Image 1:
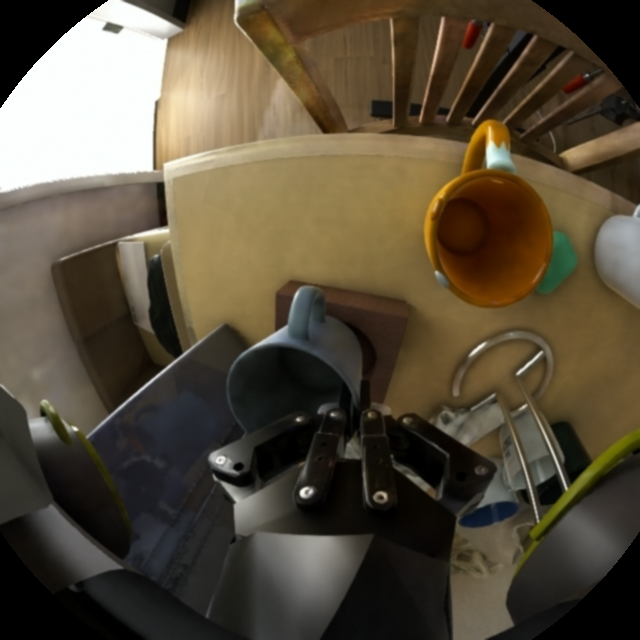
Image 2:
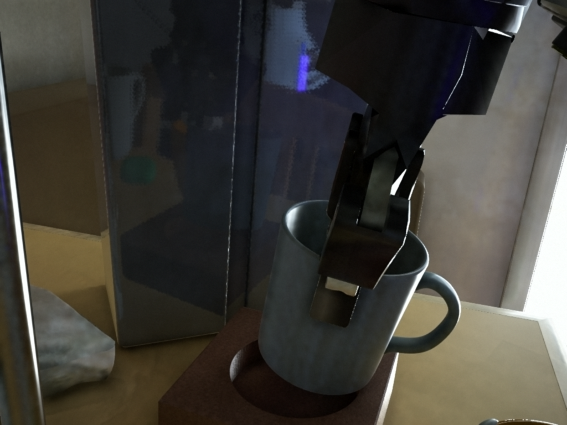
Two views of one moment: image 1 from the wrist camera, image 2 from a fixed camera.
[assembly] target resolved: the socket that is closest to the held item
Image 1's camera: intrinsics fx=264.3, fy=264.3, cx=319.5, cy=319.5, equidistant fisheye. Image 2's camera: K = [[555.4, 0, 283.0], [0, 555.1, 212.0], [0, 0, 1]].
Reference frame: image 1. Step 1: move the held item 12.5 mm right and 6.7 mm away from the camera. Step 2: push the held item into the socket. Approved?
Not yet. Tilt the held item's back end 10 degrees away from the camera, pivoting on its leading end. Then make that move, and guide it straight in.
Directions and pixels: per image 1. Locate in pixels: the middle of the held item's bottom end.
(319, 355)
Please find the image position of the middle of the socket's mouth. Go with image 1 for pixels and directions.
(332, 359)
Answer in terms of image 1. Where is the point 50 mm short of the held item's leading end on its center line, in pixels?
(304, 380)
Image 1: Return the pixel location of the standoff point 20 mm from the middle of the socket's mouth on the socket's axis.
(327, 371)
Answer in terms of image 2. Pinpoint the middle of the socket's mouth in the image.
(295, 371)
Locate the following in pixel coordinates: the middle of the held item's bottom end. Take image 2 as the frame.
(316, 351)
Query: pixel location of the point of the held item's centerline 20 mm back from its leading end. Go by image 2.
(324, 327)
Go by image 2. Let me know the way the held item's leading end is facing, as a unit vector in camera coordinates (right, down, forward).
[-0.23, 0.88, 0.42]
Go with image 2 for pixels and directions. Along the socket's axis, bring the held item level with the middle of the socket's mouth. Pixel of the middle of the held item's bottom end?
(314, 366)
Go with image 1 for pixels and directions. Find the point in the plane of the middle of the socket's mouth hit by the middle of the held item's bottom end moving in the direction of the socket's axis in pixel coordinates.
(322, 348)
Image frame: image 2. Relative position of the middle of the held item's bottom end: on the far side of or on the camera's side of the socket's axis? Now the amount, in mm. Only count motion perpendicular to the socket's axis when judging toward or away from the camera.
far side, 8.1 mm
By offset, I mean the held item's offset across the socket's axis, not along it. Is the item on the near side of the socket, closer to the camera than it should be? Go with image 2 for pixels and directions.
No
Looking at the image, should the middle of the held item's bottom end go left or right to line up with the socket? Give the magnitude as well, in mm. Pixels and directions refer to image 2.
left, 11.7 mm
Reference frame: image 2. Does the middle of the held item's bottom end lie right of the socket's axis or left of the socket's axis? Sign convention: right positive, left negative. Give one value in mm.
11.7
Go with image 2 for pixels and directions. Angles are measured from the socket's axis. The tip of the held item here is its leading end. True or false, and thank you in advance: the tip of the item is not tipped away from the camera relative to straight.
False
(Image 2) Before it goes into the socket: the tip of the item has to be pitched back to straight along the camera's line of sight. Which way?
Toward the lens
